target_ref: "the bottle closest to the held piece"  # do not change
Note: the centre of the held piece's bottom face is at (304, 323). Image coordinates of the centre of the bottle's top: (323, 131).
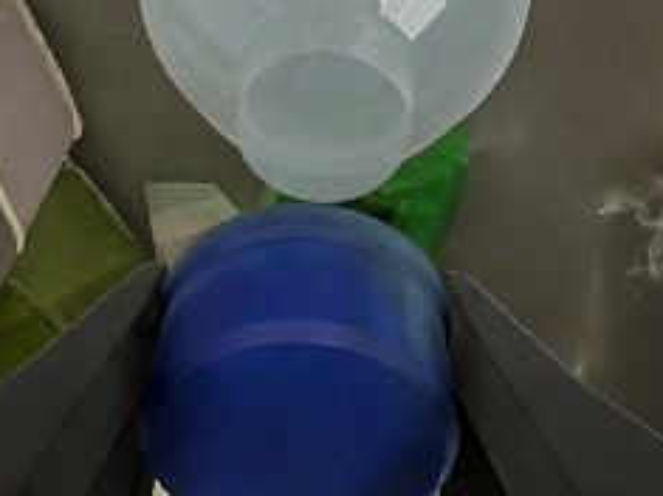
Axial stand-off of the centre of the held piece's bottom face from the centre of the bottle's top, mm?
33 mm
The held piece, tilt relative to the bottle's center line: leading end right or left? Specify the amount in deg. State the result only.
left, 1°
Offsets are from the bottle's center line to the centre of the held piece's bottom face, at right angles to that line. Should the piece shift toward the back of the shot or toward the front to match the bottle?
Toward the front
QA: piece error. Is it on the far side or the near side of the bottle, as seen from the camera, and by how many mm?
Far side, 8 mm
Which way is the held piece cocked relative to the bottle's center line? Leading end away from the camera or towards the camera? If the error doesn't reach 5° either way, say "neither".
neither
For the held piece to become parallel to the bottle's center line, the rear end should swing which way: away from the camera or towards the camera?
away
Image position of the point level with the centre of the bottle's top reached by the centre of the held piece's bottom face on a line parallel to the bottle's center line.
(316, 173)
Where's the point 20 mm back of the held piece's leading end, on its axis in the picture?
(298, 453)
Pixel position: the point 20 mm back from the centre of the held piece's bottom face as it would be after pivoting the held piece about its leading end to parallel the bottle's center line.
(294, 457)
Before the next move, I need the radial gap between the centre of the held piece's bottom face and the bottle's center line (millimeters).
8 mm
